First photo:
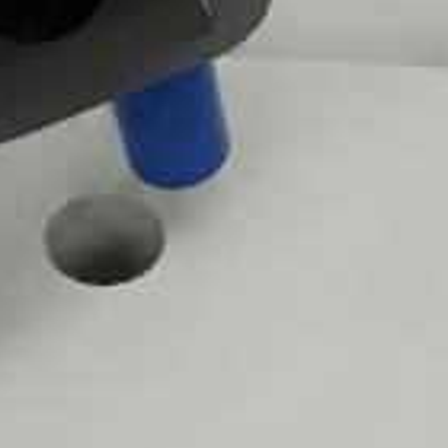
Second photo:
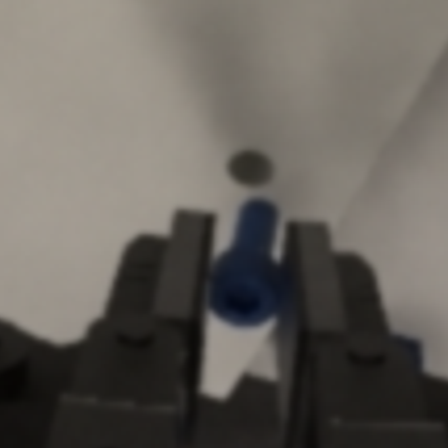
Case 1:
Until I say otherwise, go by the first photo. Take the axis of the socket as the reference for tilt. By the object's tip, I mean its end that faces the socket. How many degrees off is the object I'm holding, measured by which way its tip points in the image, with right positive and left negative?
10.1°
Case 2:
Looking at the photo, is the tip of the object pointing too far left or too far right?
It's pointing too far right.
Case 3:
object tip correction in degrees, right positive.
-10.1
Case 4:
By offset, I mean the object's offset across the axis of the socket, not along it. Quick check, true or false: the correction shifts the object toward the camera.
True
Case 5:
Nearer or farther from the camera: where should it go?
nearer
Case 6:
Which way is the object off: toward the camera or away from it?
Away from the camera, 3.8 mm.
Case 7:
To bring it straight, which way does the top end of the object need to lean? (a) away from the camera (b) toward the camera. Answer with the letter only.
a
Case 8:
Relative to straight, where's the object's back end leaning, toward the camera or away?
It's leaning toward the camera.
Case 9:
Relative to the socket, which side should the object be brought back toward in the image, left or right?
Left
